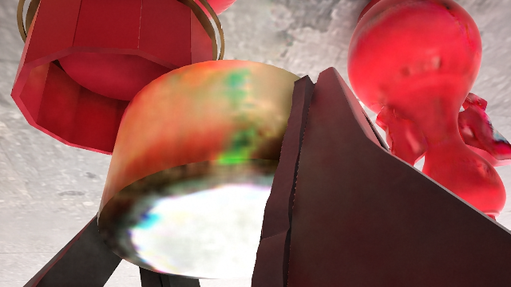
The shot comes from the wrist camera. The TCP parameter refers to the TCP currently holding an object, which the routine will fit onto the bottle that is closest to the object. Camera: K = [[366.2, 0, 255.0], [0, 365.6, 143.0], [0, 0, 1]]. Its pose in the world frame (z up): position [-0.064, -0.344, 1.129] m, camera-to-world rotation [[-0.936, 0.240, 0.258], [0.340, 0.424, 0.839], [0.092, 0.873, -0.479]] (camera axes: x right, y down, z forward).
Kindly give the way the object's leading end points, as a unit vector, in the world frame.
[0.06, 0.17, -0.98]
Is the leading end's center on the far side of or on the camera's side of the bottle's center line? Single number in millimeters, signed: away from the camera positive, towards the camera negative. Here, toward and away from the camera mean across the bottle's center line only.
+0.2
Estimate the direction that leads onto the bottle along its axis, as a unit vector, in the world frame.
[0.00, 0.00, -1.00]
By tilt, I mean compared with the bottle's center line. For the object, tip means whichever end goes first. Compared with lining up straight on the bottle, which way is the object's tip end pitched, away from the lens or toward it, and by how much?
Away from the lens, 10°
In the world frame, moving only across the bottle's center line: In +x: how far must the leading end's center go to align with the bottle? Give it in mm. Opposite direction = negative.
+19.6
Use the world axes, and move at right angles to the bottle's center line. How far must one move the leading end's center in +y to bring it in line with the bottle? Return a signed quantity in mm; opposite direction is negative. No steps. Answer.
-12.1
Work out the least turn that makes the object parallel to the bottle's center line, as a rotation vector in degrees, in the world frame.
[-10, 3, 0]
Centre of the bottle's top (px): [121, 113]
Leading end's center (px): [229, 141]
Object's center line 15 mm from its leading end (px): [232, 200]
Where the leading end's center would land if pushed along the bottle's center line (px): [227, 116]
